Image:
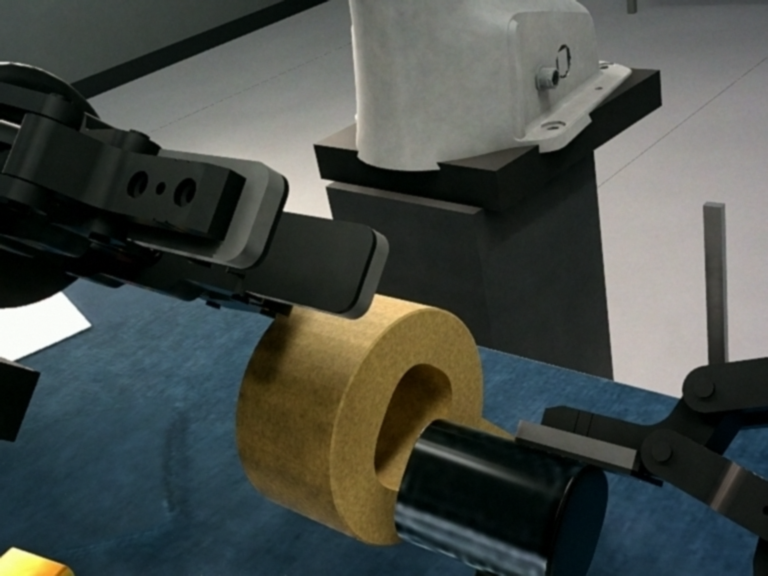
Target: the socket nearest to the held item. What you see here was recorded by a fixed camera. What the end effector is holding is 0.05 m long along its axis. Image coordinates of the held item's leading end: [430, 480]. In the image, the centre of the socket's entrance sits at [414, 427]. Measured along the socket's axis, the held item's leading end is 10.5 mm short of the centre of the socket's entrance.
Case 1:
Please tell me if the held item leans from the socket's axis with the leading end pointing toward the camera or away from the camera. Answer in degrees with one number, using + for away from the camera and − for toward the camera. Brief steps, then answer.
If it were straight, the held item would be seen about 57° from end-on
It's seen about 59° from end-on
Its tail end leans 59 - 57 = 2° away from the camera, so its leading end points toward the camera
Answer: -2
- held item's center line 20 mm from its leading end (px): [486, 500]
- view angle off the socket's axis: 55 degrees
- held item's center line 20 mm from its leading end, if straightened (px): [485, 501]
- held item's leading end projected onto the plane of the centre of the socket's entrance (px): [403, 470]
